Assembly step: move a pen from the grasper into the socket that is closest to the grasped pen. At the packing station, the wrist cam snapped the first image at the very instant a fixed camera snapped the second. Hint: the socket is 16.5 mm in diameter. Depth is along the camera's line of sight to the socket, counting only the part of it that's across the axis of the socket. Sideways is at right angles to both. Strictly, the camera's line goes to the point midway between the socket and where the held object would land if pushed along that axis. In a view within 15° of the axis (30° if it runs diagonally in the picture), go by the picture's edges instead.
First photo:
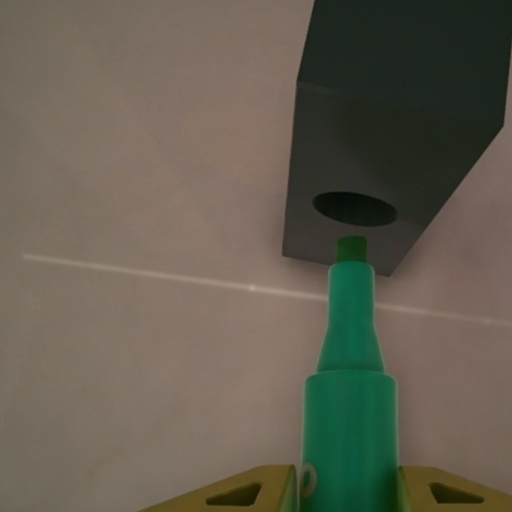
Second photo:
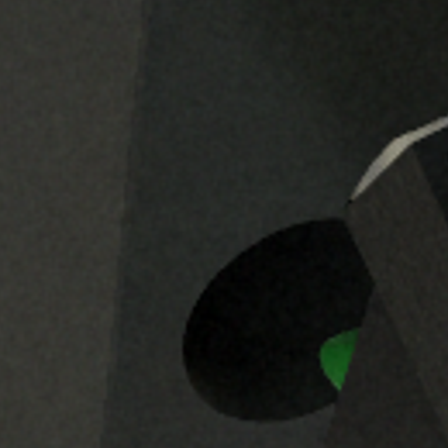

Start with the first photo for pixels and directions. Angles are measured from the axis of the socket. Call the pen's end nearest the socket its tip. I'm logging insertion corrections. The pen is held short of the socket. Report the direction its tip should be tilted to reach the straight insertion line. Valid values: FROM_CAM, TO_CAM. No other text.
TO_CAM

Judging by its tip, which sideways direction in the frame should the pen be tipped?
Right

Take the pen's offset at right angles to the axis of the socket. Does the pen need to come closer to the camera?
No.

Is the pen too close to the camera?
Yes.
